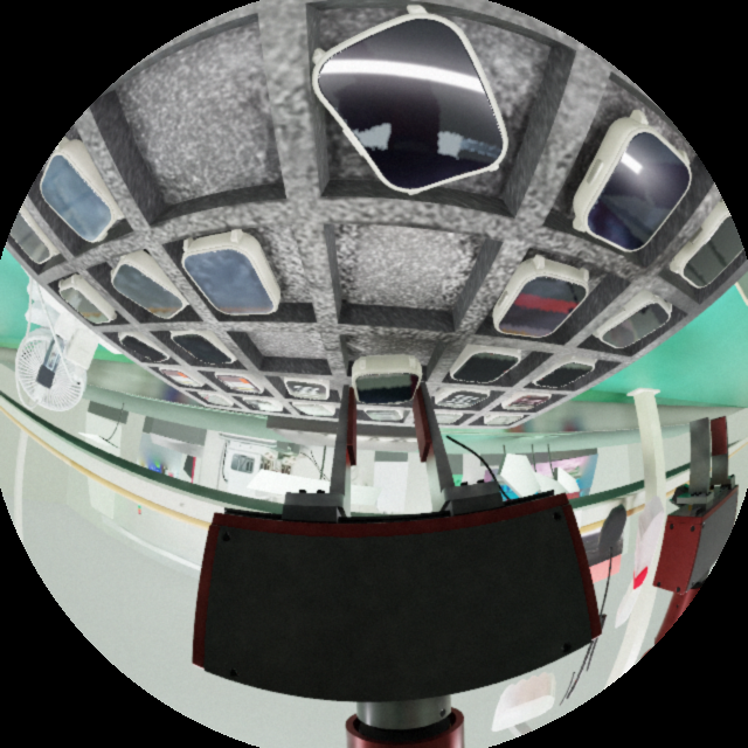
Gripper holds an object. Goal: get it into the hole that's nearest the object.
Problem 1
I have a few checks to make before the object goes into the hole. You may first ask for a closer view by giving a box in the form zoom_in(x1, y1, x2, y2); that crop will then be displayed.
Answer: zoom_in(240, 210, 470, 440)
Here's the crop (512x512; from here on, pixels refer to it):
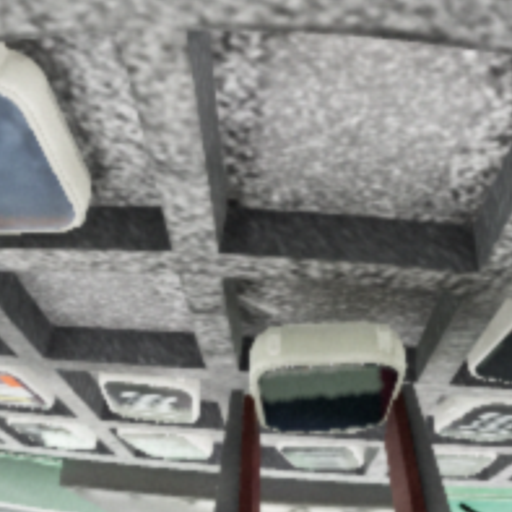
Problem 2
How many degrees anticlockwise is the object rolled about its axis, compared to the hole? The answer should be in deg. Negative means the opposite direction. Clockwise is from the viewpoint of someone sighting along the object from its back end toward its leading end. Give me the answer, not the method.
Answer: 2
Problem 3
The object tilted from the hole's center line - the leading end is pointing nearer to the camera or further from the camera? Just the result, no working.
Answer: Further
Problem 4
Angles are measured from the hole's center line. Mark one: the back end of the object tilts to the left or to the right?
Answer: right
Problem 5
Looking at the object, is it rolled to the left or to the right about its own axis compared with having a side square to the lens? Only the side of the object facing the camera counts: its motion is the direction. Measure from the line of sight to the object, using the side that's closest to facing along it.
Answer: Right
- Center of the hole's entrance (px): [335, 338]
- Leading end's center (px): [324, 360]
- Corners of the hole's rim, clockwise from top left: [219, 276], [466, 294], [417, 383], [236, 371]
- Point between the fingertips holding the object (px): [322, 419]
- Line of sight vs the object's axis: 64°
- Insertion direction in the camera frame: [0.06, -0.92, 0.39]
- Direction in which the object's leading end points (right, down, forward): [-0.03, -0.90, 0.44]
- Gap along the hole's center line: 7 mm
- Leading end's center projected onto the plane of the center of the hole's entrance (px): [325, 336]
